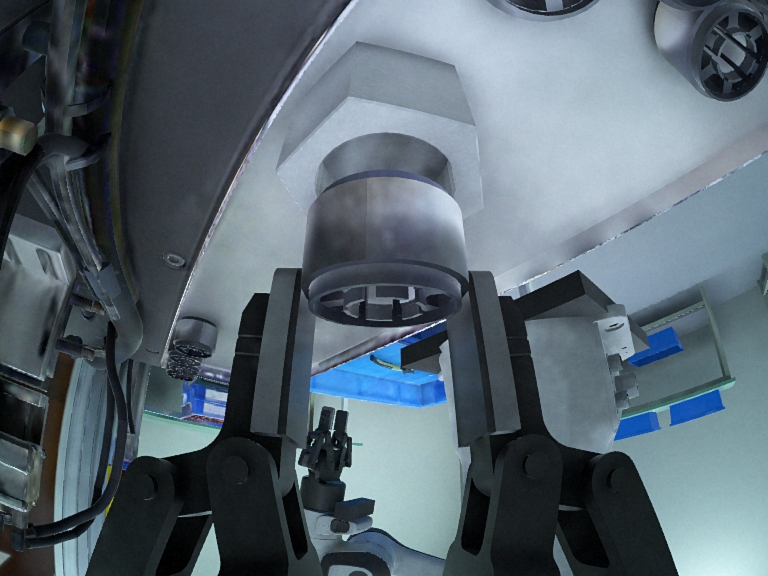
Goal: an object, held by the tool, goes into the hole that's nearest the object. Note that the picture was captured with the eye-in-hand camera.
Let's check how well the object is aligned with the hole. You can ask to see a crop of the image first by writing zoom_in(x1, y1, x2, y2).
zoom_in(210, 10, 600, 400)
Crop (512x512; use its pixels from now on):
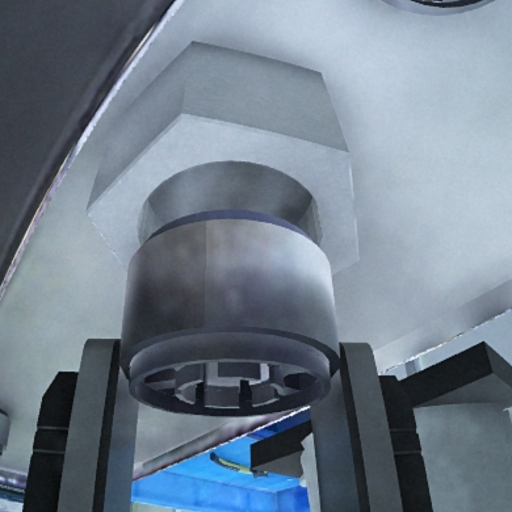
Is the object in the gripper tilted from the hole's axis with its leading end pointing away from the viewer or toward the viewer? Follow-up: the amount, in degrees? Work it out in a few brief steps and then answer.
If it were straight, the object would be seen about 49° from end-on
It's seen about 58° from end-on
Its rear end leans 58 - 49 = 9° away from the viewer, so its leading end points toward the viewer
So: 9° toward
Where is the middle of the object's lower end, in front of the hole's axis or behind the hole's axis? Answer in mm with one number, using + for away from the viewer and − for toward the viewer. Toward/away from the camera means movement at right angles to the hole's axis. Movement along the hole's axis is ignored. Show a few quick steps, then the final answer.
Leading end at [229, 265], hole at [230, 235]
Gap along the axis ≈ 11.7 mm
Pushed straight in, it lands at [228, 221]
Its miss has a component of 14.6 px toward the viewer
Scale that way ≈ 3.55 px/mm
Offset = 14.6 / 3.55 = 4.1 mm
So: -4.1
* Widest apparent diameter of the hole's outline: 186 px
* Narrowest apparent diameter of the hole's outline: 130 px
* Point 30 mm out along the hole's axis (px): [231, 366]
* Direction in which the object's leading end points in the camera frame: [0.00, -0.94, 0.34]
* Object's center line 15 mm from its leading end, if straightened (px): [229, 335]
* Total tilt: 9°
